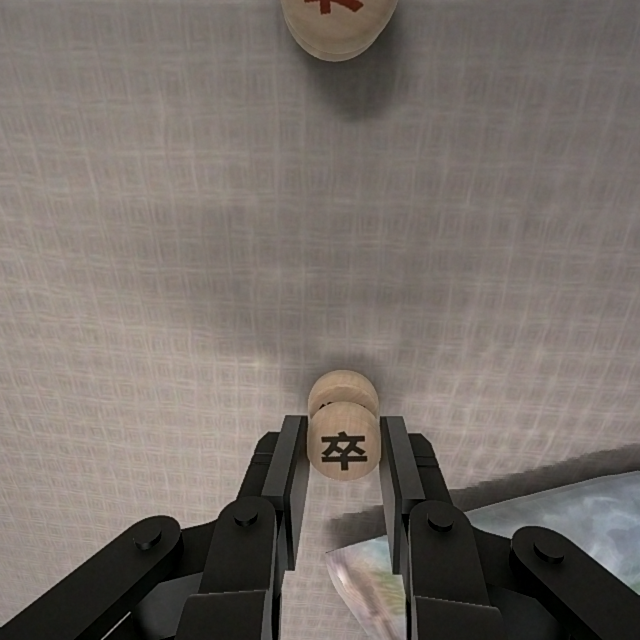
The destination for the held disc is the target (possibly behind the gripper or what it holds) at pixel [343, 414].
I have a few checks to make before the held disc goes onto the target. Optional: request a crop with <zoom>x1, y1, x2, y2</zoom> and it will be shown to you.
<zoom>250, 350, 400, 500</zoom>
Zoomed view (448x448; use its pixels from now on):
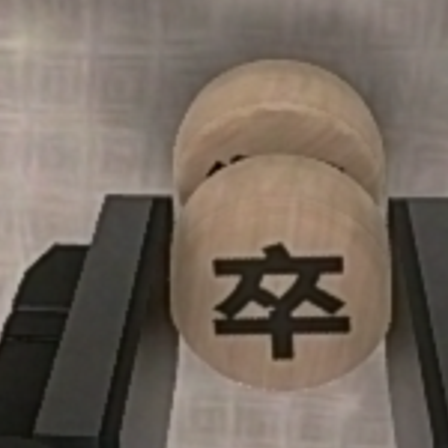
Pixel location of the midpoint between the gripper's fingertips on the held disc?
(279, 311)
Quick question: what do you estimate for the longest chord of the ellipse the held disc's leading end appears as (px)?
212 px
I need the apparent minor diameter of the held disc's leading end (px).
183 px
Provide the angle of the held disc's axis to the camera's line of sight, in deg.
33°
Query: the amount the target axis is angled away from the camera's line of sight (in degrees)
39°
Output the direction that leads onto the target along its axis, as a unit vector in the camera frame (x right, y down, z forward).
[0.07, -0.44, 0.90]
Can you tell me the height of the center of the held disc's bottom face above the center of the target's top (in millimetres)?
4.4 mm
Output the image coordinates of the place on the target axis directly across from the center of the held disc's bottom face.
(277, 220)
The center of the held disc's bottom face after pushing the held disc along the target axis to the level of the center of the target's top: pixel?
(281, 216)
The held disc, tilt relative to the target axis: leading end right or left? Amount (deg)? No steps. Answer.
0°
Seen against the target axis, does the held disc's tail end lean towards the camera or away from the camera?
Towards
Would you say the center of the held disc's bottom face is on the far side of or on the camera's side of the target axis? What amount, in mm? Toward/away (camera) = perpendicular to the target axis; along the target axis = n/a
Far side, 3.2 mm
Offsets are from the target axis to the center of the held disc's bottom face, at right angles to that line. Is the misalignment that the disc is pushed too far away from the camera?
Yes
